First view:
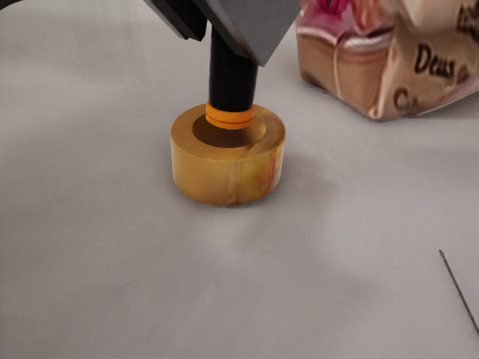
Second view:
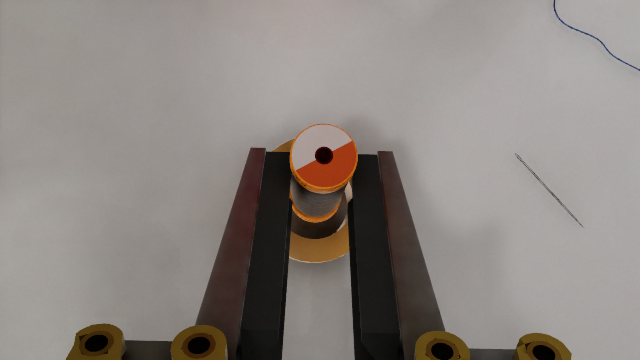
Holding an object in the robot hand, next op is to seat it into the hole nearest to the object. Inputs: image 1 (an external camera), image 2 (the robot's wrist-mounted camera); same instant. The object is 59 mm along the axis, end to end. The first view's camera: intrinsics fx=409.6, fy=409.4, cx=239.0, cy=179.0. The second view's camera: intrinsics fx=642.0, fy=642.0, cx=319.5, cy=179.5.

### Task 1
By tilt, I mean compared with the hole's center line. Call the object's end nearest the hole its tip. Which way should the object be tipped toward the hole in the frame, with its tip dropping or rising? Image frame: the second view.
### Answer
rising
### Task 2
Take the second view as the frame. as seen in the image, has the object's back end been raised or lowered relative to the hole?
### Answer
it's been raised.
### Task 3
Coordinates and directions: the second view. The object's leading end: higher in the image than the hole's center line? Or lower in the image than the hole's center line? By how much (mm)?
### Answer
0 mm
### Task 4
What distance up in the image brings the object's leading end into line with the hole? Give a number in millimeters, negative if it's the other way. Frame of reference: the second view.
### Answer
0
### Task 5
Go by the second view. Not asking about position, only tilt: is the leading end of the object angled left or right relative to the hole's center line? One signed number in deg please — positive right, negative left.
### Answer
1
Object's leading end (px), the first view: (229, 119)
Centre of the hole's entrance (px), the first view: (228, 127)
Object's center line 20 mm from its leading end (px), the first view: (233, 66)
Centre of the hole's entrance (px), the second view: (313, 198)
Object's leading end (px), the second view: (315, 197)
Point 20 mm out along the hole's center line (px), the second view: (316, 192)
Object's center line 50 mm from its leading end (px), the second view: (322, 163)
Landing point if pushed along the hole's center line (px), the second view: (314, 198)
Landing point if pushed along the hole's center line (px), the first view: (229, 127)
